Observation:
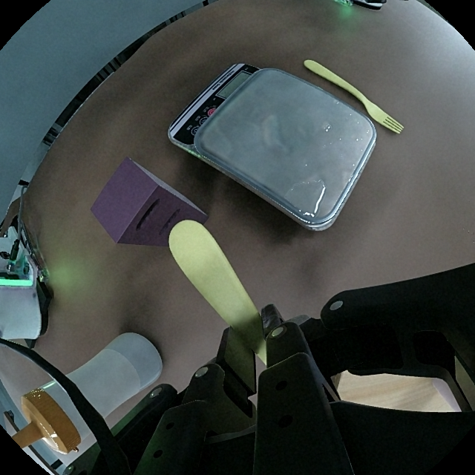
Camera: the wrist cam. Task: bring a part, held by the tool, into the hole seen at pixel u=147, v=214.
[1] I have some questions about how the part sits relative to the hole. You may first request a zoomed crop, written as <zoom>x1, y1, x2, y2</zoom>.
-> <zoom>60, 140, 300, 380</zoom>
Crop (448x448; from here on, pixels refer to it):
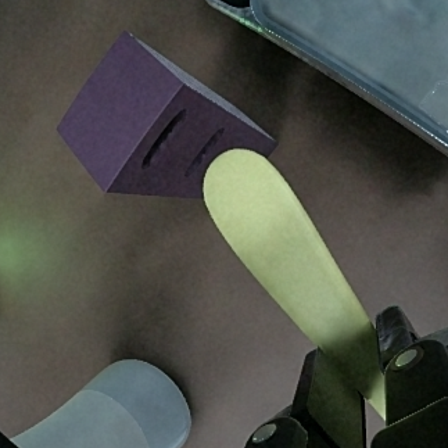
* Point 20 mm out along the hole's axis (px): [205, 180]
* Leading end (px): [219, 156]
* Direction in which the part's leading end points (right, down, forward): [-0.57, -0.82, 0.05]
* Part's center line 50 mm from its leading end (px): [322, 307]
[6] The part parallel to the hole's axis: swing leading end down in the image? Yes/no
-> Yes
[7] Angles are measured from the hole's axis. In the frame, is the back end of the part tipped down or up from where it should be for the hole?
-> down
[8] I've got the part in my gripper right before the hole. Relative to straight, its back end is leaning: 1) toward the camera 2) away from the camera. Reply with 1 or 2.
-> 2
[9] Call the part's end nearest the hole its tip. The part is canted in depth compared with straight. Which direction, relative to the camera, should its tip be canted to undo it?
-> Away from the camera
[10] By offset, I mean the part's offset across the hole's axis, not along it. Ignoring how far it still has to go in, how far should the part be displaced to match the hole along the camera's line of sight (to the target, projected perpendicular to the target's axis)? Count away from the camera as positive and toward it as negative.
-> +7.4 mm
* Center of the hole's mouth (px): [164, 139]
